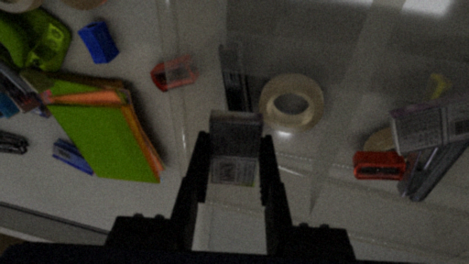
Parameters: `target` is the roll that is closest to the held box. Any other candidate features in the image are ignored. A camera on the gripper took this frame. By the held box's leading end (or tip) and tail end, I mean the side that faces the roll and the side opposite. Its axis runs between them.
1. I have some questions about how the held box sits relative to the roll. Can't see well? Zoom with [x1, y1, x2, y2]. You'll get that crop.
[170, 0, 430, 260]
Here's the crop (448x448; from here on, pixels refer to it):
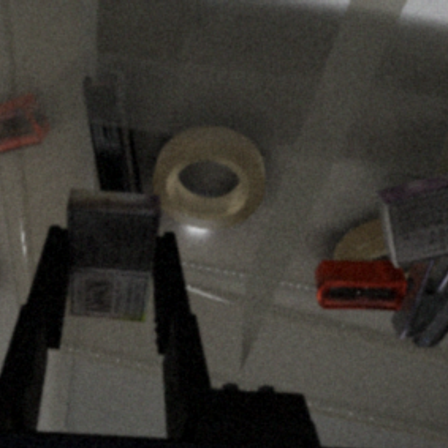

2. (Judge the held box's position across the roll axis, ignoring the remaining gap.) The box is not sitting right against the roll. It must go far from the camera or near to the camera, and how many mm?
Far from the camera, by 1.8 mm.

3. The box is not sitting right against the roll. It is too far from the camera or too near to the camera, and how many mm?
Too near to the camera, by 1.8 mm.

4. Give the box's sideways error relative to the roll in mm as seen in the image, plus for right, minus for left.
-30.7 mm

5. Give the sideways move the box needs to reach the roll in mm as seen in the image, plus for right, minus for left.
+30.7 mm

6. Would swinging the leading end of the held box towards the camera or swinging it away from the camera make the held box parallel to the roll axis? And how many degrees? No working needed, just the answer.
4° towards

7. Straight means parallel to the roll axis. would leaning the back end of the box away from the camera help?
yes

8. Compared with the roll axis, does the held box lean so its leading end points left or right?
Left

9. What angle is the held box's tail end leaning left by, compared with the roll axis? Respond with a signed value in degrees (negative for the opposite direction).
-9

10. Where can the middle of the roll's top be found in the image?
[206, 189]

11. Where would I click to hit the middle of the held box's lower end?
[111, 250]

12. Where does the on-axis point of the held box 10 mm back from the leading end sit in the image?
[109, 270]

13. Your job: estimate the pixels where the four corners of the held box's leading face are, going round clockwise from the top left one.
[70, 187], [160, 194], [145, 301], [71, 295]

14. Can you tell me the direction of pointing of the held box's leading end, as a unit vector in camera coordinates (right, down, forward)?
[0.07, -0.64, 0.77]

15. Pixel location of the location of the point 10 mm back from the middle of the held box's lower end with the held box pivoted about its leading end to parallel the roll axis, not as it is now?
[105, 270]

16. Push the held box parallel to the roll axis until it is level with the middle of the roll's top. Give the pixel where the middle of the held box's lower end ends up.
[136, 171]
